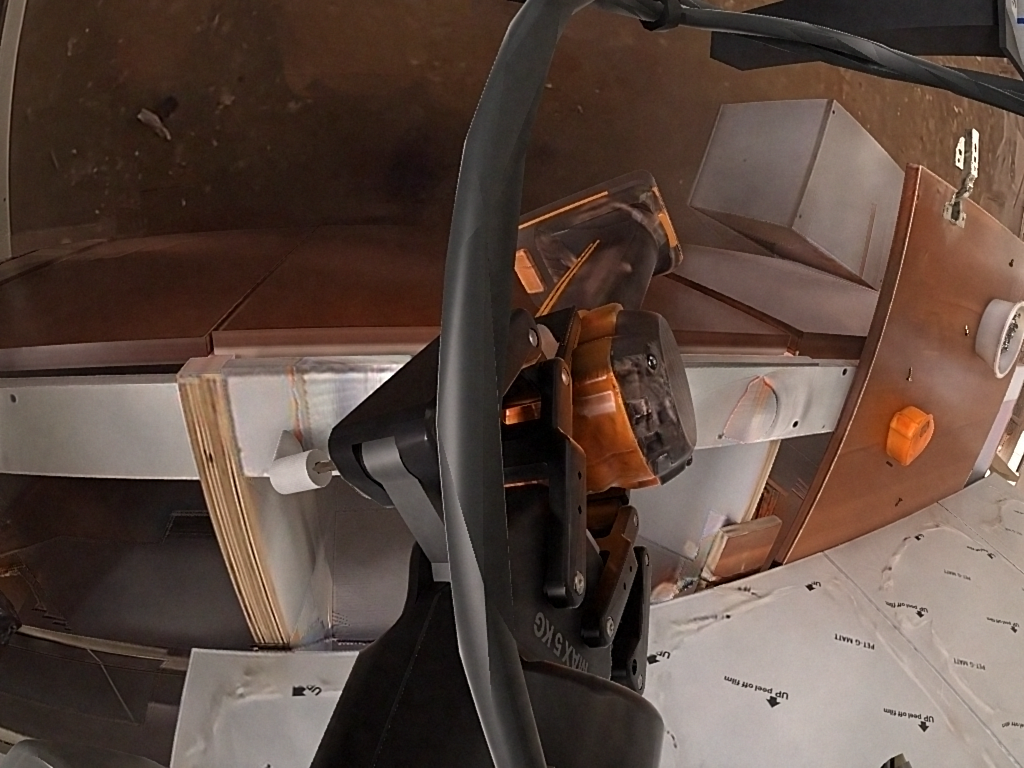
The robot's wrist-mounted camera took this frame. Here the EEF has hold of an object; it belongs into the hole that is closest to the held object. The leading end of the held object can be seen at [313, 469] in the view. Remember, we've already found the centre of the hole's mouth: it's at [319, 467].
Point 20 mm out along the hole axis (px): [344, 461]
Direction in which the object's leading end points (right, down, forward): [-0.86, 0.25, 0.44]
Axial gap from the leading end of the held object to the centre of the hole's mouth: 3.0 mm
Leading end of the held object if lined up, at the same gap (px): [323, 467]
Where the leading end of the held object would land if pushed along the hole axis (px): [309, 470]
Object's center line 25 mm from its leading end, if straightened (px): [345, 461]

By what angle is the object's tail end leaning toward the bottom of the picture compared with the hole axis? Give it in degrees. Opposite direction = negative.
1

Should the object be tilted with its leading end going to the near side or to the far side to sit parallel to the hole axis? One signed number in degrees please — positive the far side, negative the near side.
-7

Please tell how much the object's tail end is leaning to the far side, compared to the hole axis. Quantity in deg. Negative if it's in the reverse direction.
-7

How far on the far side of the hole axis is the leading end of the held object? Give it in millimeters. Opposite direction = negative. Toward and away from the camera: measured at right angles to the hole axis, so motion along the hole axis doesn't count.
-8.1

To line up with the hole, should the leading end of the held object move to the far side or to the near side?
Far side
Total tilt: 7°
